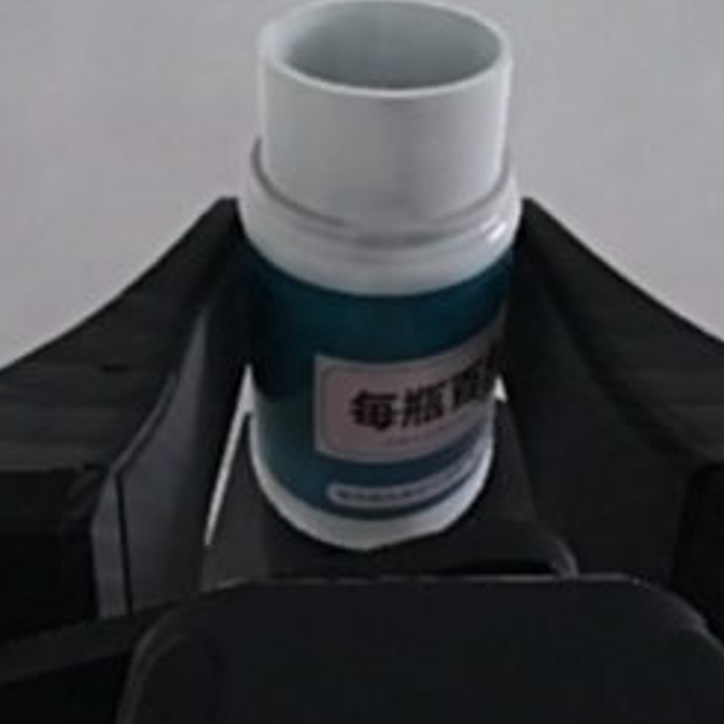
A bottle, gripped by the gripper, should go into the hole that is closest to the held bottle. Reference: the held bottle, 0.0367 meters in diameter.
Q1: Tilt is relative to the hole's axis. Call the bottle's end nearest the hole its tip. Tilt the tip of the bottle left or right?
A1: Right

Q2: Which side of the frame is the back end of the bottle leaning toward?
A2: Right

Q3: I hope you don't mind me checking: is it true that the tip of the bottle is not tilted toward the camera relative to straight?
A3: No

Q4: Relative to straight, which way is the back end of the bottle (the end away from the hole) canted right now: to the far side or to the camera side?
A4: Far side

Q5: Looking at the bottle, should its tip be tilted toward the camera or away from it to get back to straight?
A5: away
